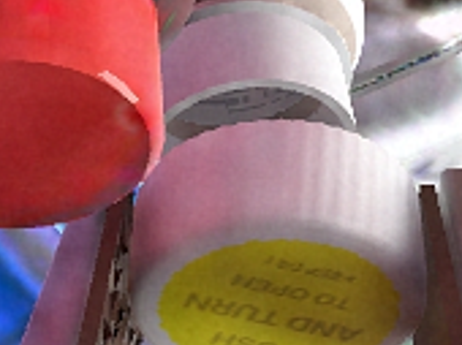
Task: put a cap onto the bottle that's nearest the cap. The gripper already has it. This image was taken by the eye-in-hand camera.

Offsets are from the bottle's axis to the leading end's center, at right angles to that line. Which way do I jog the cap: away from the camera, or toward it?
away
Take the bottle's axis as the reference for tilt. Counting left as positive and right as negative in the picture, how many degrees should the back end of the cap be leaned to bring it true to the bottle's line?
-7°
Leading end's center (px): (277, 213)
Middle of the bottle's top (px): (249, 156)
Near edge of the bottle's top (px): (235, 81)
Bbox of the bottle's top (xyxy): [139, 80, 357, 224]
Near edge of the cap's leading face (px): (262, 119)
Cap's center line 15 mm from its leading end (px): (278, 311)
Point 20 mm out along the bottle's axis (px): (268, 275)
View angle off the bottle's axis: 50 degrees
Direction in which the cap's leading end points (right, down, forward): [-0.01, -0.69, 0.72]
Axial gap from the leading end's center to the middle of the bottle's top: 12 mm
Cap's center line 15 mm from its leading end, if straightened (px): (294, 310)
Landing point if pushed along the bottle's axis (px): (264, 143)
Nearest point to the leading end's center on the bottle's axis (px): (260, 227)
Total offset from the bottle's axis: 3 mm
